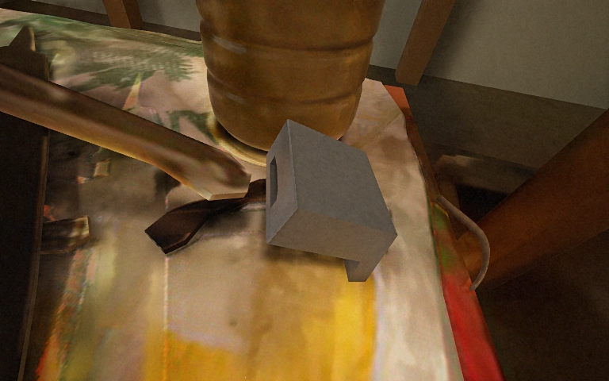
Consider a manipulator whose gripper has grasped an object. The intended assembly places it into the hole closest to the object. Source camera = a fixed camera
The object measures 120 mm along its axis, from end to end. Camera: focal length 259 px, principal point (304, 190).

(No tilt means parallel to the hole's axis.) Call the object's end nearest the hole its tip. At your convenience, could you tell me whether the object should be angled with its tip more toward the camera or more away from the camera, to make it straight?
Toward

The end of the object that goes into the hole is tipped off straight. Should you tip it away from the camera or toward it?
toward

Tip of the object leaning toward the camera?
No

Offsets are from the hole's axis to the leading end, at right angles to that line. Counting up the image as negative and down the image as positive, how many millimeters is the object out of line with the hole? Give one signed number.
+4 mm

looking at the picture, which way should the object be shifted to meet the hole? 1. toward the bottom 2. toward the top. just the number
2

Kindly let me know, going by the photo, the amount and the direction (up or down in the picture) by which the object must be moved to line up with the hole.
Up, 4 mm

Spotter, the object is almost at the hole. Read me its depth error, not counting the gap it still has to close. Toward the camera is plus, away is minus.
+3 mm

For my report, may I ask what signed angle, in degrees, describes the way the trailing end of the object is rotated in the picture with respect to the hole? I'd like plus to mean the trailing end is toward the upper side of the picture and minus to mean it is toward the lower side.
+3°

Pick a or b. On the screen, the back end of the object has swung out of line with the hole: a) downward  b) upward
b

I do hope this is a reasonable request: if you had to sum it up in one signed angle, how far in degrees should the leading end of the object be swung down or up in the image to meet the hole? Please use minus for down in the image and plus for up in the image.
+3°
